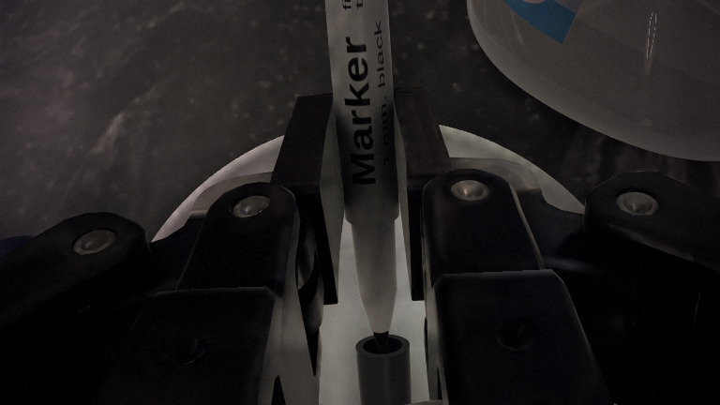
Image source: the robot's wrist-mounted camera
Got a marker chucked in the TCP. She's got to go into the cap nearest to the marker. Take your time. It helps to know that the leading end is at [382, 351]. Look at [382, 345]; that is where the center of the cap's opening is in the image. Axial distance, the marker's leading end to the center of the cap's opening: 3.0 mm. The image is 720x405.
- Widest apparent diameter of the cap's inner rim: 39 px
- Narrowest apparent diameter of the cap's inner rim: 17 px
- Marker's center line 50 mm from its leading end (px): [366, 143]
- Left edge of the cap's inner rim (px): [362, 346]
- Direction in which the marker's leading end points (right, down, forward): [0.07, 0.88, 0.46]
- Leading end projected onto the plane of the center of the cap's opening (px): [383, 363]
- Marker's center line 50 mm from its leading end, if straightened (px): [368, 126]
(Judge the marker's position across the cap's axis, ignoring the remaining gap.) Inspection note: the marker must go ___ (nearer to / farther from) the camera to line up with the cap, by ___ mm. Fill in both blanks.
Farther from, 10 mm
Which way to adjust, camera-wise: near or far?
Far.
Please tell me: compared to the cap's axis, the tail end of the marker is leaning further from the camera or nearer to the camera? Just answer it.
Nearer
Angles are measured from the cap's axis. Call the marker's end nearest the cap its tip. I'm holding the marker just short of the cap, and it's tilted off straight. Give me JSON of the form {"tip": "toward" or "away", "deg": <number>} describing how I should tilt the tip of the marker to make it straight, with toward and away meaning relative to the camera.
{"tip": "toward", "deg": 15}
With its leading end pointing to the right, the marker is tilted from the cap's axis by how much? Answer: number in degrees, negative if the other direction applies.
+1
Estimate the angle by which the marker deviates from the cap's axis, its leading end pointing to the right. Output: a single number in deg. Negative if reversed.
+1
